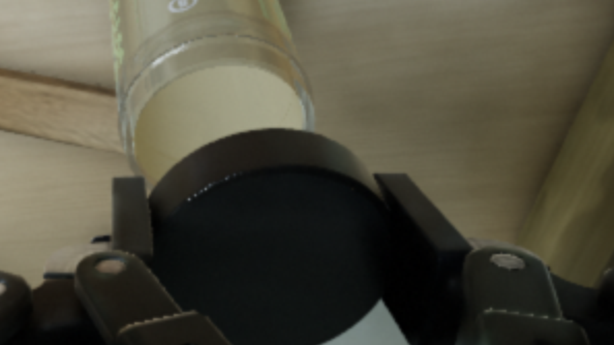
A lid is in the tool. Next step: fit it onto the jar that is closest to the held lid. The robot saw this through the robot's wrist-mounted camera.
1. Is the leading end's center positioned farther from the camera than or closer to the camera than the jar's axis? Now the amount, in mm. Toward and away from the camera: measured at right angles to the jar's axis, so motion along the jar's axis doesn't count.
0 mm
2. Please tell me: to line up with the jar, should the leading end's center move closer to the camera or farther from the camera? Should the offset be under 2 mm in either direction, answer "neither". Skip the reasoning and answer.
neither
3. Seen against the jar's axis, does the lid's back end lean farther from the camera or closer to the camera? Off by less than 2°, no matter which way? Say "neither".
Closer
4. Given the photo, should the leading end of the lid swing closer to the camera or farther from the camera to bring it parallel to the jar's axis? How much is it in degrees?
Closer, 8°
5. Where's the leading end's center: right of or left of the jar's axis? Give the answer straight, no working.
Right
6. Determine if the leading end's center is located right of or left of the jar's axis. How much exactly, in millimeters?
Right, 4 mm
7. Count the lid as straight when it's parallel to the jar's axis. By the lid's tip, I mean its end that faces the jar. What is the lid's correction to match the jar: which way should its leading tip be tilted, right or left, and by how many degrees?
Right, 2 degrees
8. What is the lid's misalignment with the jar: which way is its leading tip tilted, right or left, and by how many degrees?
Left, 2 degrees
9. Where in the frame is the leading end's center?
(257, 233)
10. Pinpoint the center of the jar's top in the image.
(218, 139)
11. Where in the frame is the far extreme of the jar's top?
(234, 204)
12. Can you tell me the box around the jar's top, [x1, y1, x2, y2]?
[125, 58, 316, 207]
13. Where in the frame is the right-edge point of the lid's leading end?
(381, 203)
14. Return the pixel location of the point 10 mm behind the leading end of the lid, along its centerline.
(266, 263)
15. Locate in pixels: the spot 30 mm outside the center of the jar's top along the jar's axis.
(238, 228)
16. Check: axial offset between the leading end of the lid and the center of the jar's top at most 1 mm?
No
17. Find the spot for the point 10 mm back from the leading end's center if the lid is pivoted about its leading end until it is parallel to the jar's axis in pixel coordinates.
(266, 268)
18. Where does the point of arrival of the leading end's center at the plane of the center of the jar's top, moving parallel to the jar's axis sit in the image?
(233, 134)
